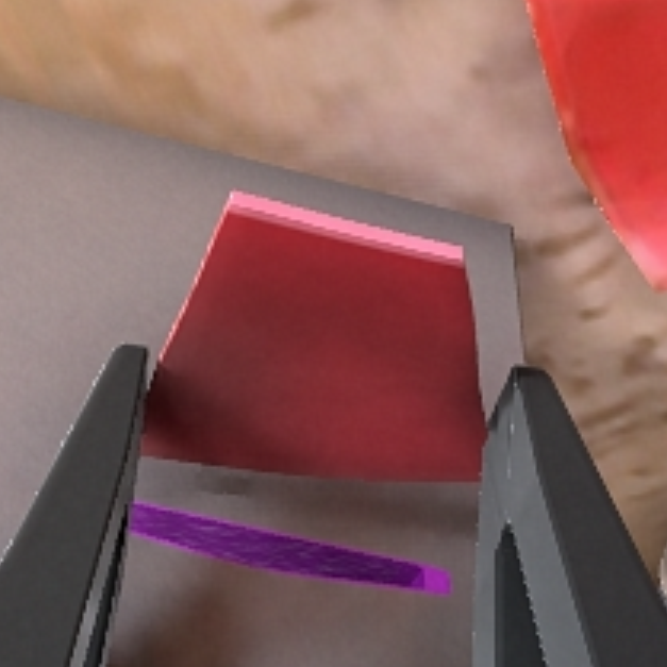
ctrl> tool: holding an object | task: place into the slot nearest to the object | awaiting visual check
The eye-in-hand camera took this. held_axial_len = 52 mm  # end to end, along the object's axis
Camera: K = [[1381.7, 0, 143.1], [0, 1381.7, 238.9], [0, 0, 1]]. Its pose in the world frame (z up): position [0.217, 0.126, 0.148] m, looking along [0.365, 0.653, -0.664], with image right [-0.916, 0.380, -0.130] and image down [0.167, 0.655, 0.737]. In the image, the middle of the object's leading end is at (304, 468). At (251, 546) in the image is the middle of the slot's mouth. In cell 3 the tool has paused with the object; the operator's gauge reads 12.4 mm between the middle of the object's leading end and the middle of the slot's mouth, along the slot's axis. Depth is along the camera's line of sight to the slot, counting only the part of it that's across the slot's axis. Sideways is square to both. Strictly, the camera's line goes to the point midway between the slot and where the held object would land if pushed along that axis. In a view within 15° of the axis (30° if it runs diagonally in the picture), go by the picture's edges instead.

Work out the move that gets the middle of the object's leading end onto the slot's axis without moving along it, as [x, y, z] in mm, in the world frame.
[1.7, -1.2, 4.0]
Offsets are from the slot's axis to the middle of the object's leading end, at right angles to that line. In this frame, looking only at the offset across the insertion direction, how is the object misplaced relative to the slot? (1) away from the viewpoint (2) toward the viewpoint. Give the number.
1
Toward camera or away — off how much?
4.5 mm away from the camera.
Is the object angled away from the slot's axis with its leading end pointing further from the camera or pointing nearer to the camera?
Further
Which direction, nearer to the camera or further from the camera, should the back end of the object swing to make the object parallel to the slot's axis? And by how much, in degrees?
Further, 15.0°
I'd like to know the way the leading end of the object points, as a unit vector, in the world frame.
[0.35, 0.92, -0.16]
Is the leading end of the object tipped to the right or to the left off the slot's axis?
Right
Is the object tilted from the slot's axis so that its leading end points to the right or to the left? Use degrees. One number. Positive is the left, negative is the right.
-10.3
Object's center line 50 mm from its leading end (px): (332, 223)
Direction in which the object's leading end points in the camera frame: [0.05, 0.55, 0.84]
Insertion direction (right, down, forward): [-0.24, 0.63, 0.74]
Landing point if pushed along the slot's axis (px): (270, 521)
